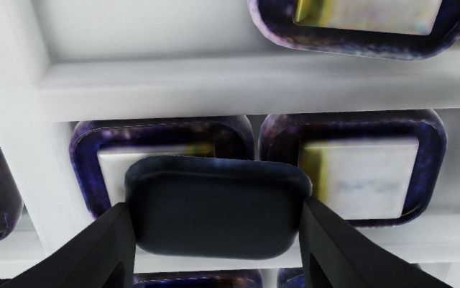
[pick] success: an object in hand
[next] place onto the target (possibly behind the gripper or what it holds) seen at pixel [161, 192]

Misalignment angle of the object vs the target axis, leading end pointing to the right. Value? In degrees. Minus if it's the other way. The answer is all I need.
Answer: -1

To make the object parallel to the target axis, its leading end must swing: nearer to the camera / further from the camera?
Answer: Further

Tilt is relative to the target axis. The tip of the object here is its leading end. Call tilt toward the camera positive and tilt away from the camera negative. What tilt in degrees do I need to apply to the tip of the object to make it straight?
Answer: -7°
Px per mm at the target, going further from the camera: 2.8

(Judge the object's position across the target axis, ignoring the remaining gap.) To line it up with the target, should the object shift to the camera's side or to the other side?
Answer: the camera's side

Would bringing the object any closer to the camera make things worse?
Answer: No
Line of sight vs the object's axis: 52 deg

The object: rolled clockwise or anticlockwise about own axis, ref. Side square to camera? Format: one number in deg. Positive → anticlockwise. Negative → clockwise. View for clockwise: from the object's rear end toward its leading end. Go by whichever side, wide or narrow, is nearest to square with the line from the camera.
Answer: -4
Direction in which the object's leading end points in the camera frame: [-0.01, -0.69, 0.73]
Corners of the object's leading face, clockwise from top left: (121, 151), (321, 164), (289, 256), (128, 248)
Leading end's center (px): (215, 210)

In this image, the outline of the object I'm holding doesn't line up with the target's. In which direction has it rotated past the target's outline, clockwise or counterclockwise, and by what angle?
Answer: Clockwise, 9°.

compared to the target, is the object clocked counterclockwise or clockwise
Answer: clockwise
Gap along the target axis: 4 mm
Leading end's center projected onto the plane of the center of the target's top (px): (216, 201)

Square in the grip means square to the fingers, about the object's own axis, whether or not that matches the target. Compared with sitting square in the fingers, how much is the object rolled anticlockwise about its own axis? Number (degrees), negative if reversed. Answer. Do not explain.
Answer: -7
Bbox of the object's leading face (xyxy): [121, 151, 321, 256]
